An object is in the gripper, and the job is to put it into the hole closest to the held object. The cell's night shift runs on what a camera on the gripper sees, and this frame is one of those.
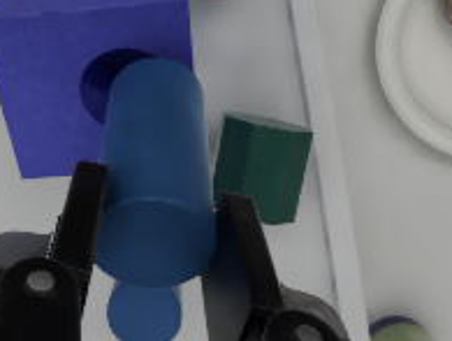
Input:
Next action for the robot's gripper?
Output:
Tilt the object's rear end 3° toward the viewer, pivoting on its leading end. Move the object 9.4 mm to the left and 0.7 mm away from the viewer. Then guide it straight in.
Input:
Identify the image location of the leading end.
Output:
(156, 97)
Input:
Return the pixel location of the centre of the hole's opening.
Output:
(127, 91)
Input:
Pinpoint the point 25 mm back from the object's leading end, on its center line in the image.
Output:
(154, 148)
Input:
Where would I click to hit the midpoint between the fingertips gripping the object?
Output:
(155, 209)
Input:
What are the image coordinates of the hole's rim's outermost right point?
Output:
(174, 94)
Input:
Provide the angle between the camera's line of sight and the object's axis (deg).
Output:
34
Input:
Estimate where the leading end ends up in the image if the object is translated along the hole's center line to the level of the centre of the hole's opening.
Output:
(156, 91)
